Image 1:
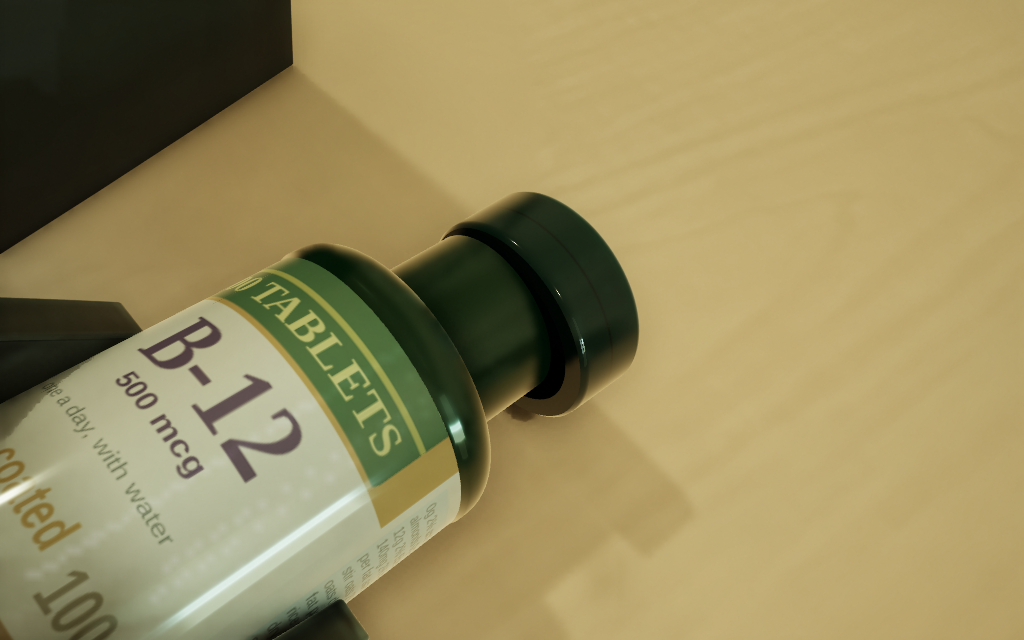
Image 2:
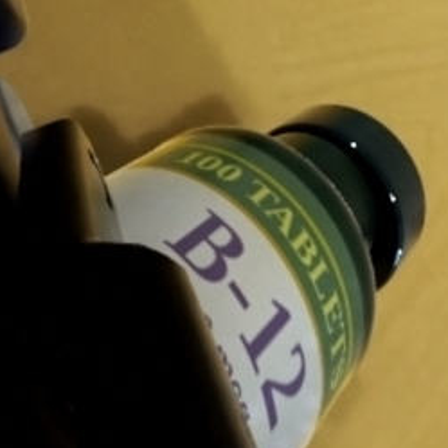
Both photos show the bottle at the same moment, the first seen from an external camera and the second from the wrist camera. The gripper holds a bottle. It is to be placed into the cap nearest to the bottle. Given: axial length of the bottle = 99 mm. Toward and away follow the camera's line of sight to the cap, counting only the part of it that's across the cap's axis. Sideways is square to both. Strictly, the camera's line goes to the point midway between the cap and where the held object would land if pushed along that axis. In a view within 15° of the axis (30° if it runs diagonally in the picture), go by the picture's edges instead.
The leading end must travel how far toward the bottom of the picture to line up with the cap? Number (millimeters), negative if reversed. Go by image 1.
+3.0
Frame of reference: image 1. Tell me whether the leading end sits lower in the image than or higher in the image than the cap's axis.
higher
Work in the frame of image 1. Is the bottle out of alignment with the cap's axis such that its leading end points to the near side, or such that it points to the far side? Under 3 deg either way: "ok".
ok
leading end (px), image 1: (488, 313)
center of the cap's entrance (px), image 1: (503, 324)
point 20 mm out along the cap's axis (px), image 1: (415, 381)
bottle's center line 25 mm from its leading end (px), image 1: (377, 384)
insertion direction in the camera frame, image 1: [0.73, -0.47, 0.50]
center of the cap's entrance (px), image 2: (313, 215)
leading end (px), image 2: (307, 203)
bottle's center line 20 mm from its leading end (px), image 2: (256, 251)
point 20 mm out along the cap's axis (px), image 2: (262, 263)
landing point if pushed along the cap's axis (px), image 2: (310, 201)
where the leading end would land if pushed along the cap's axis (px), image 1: (493, 310)
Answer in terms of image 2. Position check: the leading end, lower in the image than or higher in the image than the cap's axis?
higher
